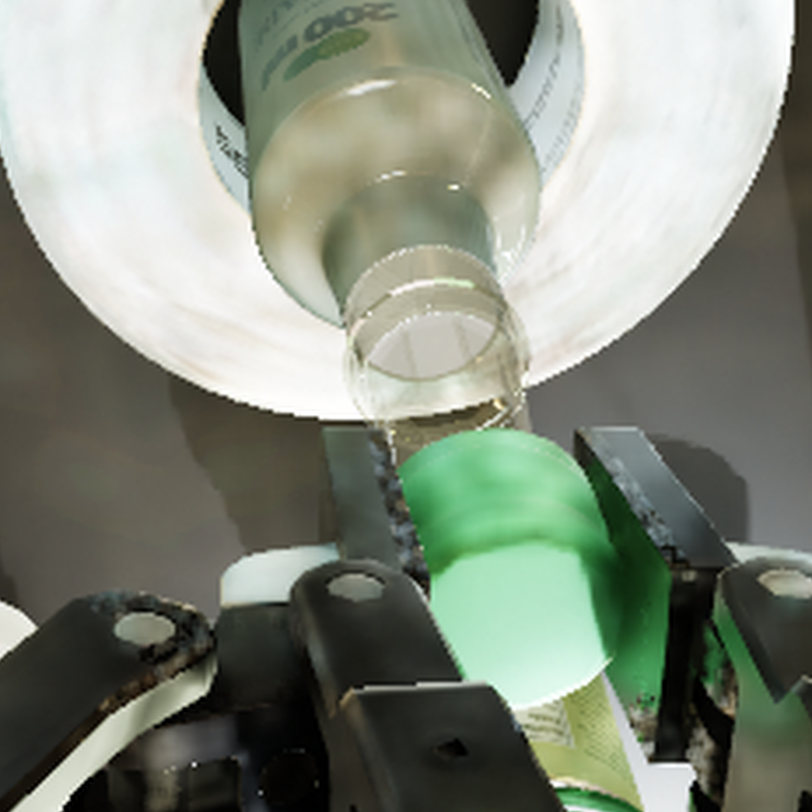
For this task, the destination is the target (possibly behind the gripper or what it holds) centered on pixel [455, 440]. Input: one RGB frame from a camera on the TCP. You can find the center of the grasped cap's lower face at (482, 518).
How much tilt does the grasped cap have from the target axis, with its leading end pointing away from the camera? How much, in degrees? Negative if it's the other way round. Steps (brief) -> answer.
If it were straight, the grasped cap would be seen about 40° from end-on
It's seen about 39° from end-on
Its back end leans 40 - 39 = 1° nearer to the camera, so its leading end points further from the camera
Final answer: 1
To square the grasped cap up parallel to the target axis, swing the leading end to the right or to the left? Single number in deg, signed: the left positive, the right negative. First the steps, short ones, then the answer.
Leading end at (482, 518)
10 mm back along its center line: (497, 574)
If it were straight, that would be at (497, 576)
The difference has a component of 0.8 px to the right
At about 9.31 px/mm, that's 0.8 / 9.31 = 0.1 mm
Its back end leans asin(0.1 / 10) = 1° that way, so its leading end points to the left
Final answer: -1
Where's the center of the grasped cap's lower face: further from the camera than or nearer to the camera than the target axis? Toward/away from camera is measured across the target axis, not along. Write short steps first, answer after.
Leading end at (482, 518), target at (455, 440)
Gap along the axis ≈ 19.9 mm
Pushed straight on, it lands at (456, 419)
Its miss has a component of 20.5 px nearer to the camera
Scale that way ≈ 6.39 px/mm
Offset = 20.5 / 6.39 = 3.2 mm
Final answer: nearer
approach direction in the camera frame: [-0.02, -0.54, 0.84]
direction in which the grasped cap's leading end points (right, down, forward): [-0.03, -0.53, 0.85]
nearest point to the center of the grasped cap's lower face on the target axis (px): (481, 540)
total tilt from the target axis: 1°
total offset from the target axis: 3.3 mm
